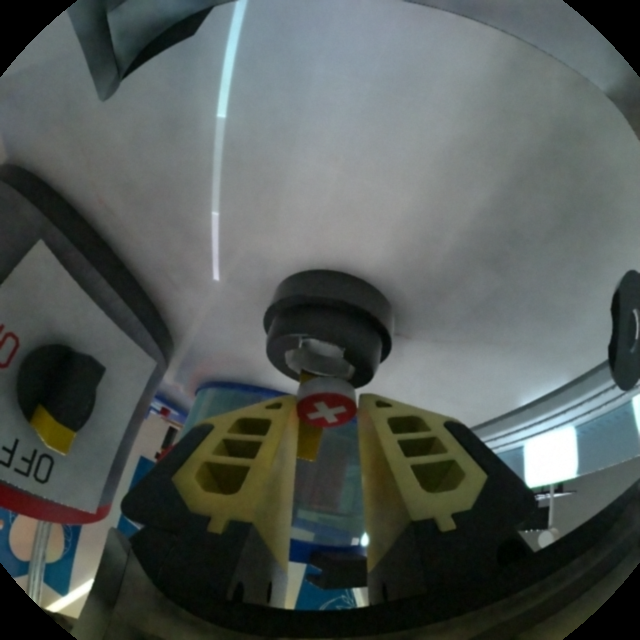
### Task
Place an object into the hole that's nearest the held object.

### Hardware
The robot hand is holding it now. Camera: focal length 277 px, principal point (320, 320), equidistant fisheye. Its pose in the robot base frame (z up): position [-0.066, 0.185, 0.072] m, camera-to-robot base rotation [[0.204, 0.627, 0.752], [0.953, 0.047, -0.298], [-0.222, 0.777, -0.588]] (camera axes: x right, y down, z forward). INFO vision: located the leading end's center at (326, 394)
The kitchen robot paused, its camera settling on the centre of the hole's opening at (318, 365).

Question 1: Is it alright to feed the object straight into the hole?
No. Swing the object's rear end 11 degrees left and 16 degrees away from the camera, pivoting on its leading end. Shift the object 0.53 cm left and 0.67 cm toward the camera. Then push it straight in.
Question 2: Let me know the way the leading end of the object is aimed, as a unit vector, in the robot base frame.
[0.20, -0.26, -0.94]
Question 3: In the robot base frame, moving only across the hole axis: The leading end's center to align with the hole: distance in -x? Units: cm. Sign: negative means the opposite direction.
0.79
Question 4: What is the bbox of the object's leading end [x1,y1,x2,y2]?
[296, 376, 355, 410]
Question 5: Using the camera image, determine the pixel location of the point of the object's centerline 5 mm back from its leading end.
(326, 406)
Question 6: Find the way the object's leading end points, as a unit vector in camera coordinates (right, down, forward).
[0.00, -0.62, 0.78]
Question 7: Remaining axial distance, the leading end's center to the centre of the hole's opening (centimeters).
0.81 cm
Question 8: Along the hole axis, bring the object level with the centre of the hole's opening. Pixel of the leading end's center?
(330, 375)
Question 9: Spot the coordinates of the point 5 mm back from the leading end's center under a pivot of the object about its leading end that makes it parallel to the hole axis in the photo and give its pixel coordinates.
(323, 407)
